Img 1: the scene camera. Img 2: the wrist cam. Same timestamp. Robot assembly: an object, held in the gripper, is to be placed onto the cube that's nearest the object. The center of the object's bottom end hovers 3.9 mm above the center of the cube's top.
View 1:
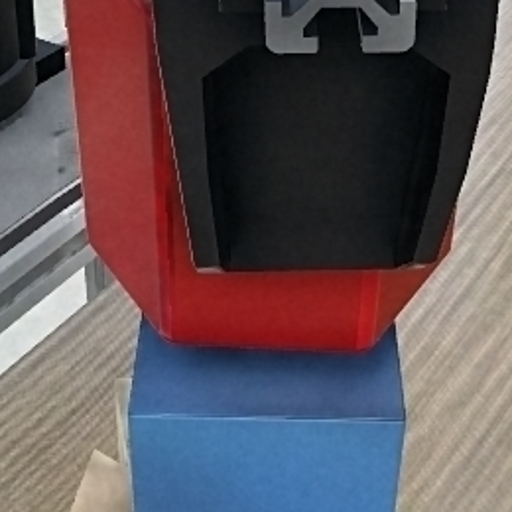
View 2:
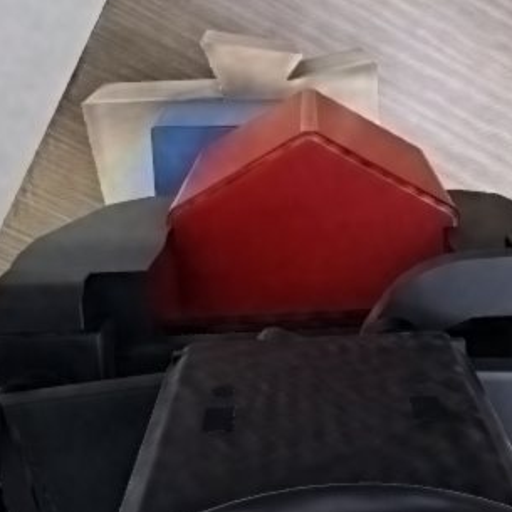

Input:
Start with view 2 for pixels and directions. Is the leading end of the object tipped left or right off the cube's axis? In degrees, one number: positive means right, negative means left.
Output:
3
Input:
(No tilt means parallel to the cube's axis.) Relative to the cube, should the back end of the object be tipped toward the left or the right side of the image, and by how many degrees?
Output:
Toward the right side, 3 degrees
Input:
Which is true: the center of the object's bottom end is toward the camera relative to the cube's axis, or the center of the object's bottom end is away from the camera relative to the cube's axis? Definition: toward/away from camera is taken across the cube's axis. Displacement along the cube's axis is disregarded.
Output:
away
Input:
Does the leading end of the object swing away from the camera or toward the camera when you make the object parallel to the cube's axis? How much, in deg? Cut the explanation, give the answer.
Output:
toward, 1 degree
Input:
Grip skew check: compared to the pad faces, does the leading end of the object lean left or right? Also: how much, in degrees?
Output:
right, 1 degree
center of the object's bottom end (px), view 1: (270, 246)
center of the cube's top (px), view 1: (269, 335)
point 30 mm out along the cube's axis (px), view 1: (276, 101)
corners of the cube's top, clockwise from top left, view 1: (146, 259), (391, 266), (409, 422), (124, 415)
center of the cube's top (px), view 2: (239, 208)
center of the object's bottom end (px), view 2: (311, 211)
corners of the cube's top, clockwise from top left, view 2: (148, 125), (321, 122), (322, 284), (160, 290)
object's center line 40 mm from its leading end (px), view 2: (312, 290)
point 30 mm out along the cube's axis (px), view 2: (236, 262)
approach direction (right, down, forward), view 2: [-0.12, -0.31, 0.94]
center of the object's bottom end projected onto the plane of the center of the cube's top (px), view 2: (309, 206)
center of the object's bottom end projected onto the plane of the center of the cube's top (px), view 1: (269, 273)
